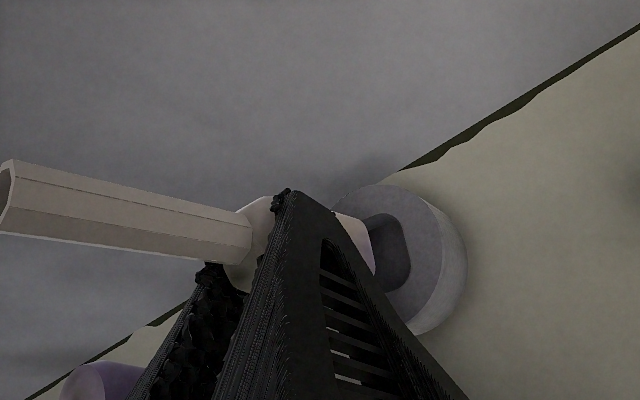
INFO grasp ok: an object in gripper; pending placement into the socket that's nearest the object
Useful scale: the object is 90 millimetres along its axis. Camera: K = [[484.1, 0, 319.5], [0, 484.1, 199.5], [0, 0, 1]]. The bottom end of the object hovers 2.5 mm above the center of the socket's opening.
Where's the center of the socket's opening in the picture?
[370, 256]

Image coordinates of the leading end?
[346, 260]

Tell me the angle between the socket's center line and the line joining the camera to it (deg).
30°

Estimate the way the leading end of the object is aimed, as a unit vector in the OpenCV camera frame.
[0.65, 0.21, 0.73]

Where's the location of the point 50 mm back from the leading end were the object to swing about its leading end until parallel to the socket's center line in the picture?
[226, 224]

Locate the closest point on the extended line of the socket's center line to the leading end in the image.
[366, 254]

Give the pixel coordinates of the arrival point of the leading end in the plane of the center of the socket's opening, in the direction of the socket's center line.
[351, 261]

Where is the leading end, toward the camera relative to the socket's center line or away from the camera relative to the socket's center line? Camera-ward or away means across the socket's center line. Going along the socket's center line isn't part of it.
away

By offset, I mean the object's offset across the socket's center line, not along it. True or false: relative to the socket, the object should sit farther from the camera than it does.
False

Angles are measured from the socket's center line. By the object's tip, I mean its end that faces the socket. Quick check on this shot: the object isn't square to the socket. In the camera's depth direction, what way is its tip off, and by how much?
Toward the camera, 5°

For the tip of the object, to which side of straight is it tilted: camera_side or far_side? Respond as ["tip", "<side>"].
["tip", "camera_side"]

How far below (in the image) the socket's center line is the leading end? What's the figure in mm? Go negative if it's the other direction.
3.3

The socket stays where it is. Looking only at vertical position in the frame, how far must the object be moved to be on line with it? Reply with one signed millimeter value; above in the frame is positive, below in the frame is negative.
+3.3 mm

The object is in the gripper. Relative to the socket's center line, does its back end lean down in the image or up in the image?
down

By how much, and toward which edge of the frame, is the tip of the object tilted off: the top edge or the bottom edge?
4° toward the top edge
